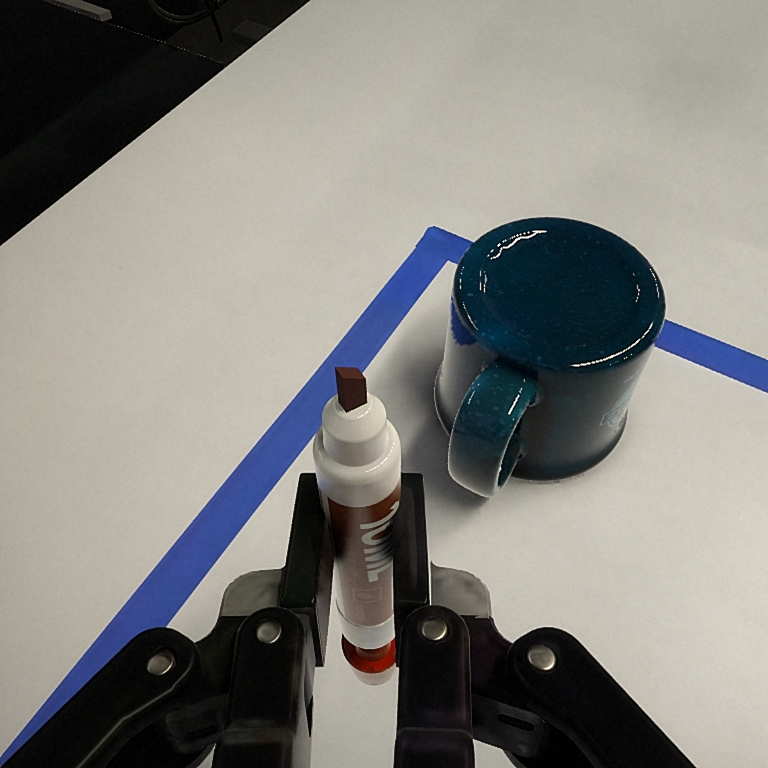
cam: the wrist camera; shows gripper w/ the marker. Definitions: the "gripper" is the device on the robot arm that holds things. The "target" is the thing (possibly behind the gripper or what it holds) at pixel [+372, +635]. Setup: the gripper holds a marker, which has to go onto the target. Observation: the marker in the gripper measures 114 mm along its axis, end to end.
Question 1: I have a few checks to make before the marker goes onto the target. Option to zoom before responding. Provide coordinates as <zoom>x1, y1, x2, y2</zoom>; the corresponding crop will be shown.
<zoom>280, 550, 420, 690</zoom>
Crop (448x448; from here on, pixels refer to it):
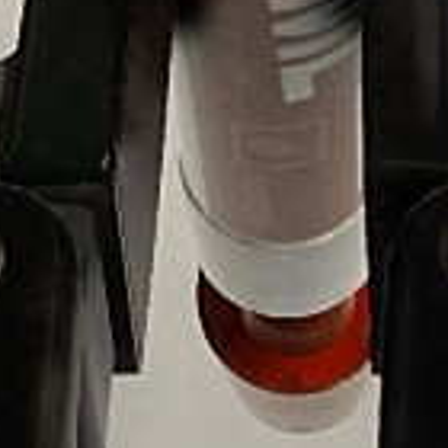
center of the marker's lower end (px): [288, 219]
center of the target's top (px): [295, 272]
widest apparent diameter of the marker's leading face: 199 px
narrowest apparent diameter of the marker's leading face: 192 px
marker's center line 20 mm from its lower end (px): [281, 129]
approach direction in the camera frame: [0.01, 0.59, 0.81]
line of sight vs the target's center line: 18°
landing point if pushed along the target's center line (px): [290, 240]
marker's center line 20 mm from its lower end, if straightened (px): [282, 140]

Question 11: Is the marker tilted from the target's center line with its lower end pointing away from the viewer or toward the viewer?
toward

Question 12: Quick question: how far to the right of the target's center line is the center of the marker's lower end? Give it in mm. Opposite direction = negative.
-0.2

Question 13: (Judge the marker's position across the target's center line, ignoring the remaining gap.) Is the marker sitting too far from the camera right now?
Yes
